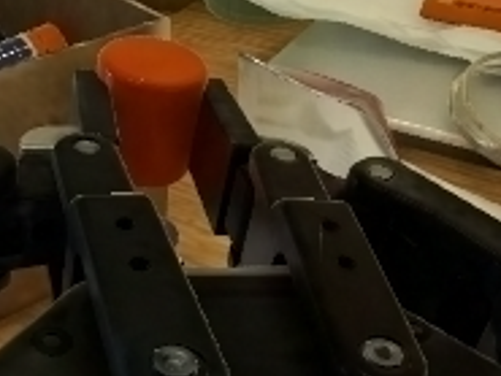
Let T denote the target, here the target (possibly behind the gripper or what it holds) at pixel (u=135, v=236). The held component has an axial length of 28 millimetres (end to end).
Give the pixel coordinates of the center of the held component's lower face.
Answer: [137, 156]
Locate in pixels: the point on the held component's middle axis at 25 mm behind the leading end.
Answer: [153, 69]
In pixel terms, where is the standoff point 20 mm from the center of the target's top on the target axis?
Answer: [134, 170]
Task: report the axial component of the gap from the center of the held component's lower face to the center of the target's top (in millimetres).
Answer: 16.0 mm
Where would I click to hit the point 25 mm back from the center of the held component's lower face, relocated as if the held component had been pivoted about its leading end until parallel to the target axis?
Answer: [134, 66]
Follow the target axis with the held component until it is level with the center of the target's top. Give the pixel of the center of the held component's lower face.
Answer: [138, 207]
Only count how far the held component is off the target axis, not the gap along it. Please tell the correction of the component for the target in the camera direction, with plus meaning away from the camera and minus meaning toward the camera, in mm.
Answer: -12.1 mm
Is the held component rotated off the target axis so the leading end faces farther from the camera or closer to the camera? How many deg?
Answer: farther, 1.8°
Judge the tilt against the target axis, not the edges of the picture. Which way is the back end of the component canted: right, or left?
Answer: It's canted right.
